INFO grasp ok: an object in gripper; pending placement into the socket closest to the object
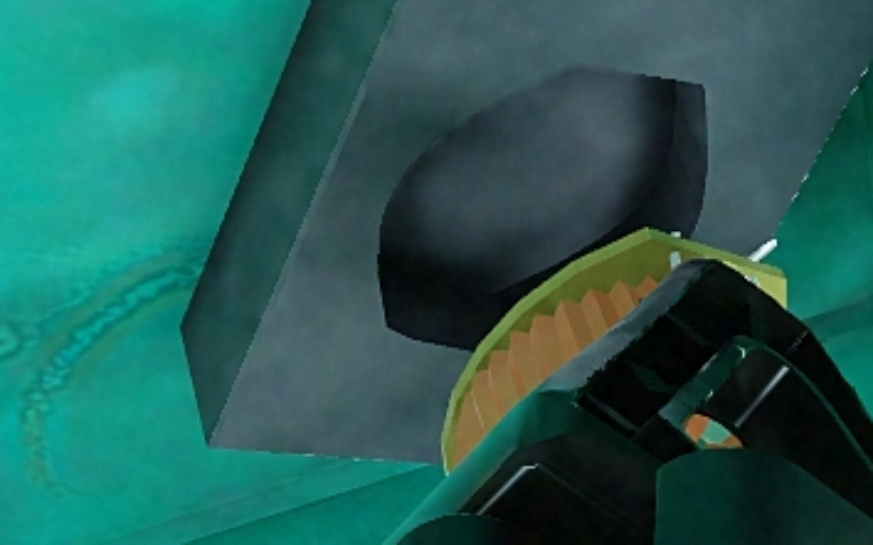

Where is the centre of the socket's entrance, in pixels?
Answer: (544, 219)
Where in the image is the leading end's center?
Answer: (612, 372)
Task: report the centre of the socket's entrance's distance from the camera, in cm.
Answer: 22.5 cm
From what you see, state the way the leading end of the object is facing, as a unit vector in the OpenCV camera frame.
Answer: [-0.29, -0.62, 0.73]
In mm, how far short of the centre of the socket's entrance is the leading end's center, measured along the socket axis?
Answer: 18.5 mm
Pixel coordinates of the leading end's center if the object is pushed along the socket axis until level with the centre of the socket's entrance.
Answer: (555, 233)
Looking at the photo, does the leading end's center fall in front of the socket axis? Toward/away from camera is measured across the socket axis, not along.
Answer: no
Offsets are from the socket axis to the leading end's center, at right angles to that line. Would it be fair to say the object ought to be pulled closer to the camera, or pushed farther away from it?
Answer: pulled
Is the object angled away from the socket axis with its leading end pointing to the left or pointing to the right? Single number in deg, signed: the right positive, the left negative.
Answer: 0
